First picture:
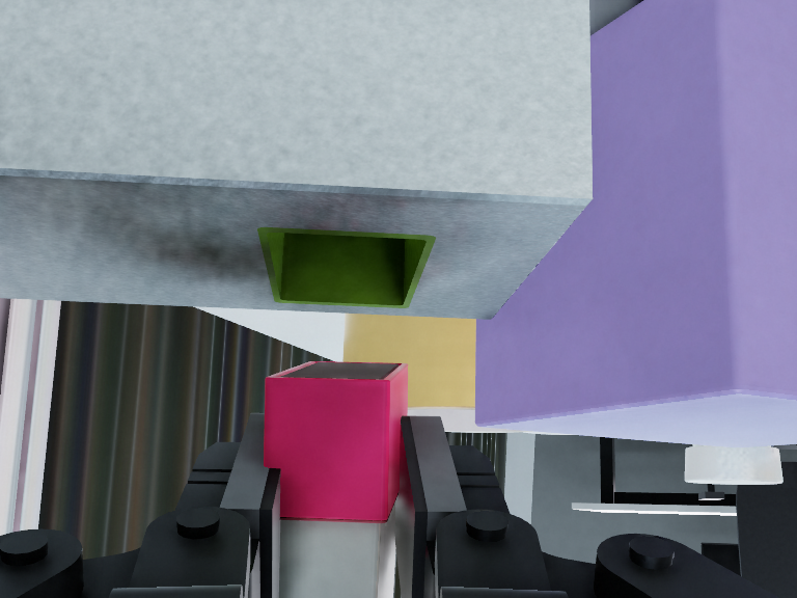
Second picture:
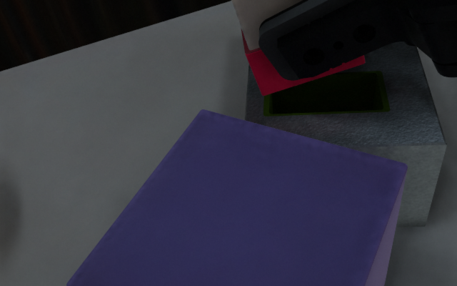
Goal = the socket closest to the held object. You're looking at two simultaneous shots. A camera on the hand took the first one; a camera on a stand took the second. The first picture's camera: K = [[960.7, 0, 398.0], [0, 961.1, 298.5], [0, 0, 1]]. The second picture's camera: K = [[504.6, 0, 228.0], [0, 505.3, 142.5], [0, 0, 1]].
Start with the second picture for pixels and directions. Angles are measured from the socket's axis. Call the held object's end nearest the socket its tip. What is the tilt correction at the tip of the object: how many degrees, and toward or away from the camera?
2° toward the camera
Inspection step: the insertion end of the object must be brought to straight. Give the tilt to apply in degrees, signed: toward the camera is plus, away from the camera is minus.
2°
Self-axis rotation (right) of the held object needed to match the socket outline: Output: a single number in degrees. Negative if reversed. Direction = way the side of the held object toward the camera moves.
-8
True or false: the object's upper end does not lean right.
true
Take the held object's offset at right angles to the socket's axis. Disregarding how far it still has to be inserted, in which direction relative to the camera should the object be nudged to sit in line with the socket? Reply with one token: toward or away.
away
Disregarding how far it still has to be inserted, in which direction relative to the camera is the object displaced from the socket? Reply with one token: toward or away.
toward
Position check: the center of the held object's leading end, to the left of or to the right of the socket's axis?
left
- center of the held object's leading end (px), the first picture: x=344, y=369
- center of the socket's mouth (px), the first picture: x=344, y=274
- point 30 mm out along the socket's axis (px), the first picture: x=335, y=472
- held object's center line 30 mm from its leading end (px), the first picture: x=341, y=561
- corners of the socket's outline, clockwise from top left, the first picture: x=266, y=231, x=427, y=239, x=402, y=305, x=280, y=300
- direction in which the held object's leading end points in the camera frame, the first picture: [0.02, -1.00, 0.00]
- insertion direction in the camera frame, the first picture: [0.03, -0.97, 0.22]
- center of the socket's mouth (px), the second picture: x=324, y=93
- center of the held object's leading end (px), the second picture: x=308, y=65
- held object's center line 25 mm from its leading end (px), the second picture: x=291, y=7
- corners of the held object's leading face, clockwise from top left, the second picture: x=256, y=67, x=353, y=35, x=366, y=63, x=262, y=96
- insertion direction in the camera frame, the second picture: [0.12, 0.69, 0.71]
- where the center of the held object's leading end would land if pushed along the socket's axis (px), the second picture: x=308, y=95
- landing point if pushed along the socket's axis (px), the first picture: x=348, y=283
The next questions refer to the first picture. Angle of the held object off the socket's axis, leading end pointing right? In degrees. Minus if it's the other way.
-1
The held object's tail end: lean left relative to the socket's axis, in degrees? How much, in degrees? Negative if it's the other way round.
-1
